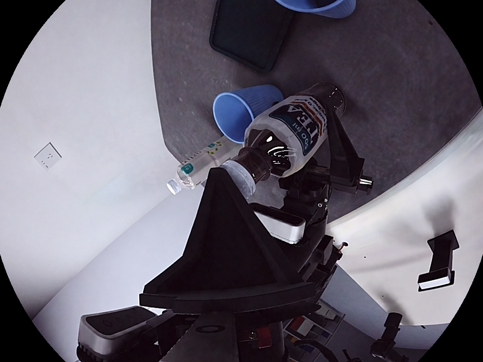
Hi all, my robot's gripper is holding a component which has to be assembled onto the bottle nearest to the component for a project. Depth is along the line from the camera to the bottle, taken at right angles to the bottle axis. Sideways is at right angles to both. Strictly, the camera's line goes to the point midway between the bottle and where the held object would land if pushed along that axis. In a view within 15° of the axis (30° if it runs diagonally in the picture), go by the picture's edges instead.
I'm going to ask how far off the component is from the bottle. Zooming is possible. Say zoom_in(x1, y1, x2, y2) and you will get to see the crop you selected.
zoom_in(180, 120, 280, 220)
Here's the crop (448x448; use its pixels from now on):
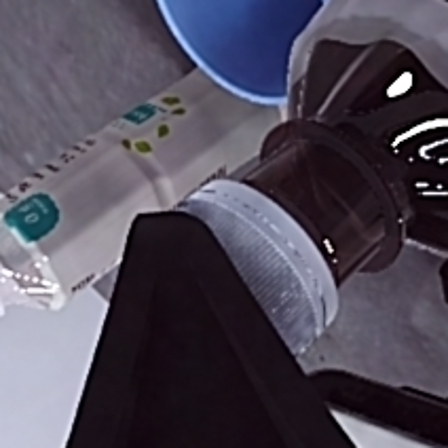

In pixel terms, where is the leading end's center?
(266, 255)

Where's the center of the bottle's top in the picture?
(277, 244)

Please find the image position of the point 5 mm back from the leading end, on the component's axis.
(245, 274)

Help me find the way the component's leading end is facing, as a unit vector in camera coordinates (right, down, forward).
[0.66, -0.62, 0.43]

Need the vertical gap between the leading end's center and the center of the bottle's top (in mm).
2.9 mm

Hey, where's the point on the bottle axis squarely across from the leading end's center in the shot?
(266, 254)

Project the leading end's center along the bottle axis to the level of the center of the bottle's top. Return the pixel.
(277, 245)

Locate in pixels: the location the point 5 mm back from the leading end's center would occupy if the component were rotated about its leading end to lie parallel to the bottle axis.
(245, 273)

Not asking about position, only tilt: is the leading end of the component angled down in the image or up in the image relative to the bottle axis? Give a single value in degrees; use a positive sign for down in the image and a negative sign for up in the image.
-1.2

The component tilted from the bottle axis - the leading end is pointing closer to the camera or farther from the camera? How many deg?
closer, 3.7°

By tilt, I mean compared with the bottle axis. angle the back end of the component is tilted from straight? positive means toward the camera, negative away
-3.7°
